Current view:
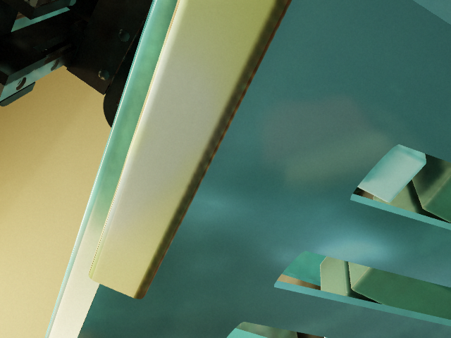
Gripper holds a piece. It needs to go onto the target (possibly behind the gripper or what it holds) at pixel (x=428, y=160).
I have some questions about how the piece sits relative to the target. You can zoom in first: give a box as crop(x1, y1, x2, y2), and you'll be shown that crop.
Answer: crop(291, 70, 451, 230)
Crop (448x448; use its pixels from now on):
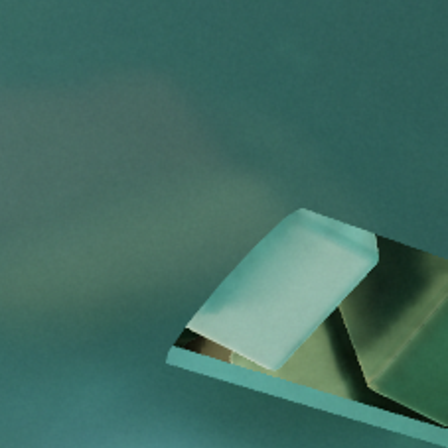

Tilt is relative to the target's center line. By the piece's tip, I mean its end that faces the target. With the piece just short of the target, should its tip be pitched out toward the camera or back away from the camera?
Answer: Back away from the camera

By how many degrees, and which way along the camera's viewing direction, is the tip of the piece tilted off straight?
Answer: 3° toward the camera

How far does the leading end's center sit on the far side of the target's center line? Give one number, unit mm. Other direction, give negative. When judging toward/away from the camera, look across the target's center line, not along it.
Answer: 3.0

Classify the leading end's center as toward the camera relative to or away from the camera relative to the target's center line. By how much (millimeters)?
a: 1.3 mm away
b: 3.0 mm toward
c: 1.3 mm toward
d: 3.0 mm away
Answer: d

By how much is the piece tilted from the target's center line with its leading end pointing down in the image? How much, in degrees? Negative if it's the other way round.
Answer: 1

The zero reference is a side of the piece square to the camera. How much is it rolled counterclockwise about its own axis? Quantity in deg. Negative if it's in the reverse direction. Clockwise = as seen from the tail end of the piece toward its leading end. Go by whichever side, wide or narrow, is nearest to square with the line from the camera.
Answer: -27

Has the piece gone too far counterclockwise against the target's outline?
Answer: No

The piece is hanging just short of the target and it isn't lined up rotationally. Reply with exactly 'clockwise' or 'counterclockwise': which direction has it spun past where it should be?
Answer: clockwise

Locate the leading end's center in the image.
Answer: [319, 240]

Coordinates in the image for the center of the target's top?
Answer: [383, 253]

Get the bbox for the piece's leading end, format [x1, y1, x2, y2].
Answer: [269, 114, 384, 377]

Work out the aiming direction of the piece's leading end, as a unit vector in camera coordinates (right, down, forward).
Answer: [0.89, 0.45, 0.04]

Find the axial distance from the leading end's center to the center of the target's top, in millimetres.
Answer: 6.7 mm

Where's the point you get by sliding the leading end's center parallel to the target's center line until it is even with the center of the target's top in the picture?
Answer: [365, 262]
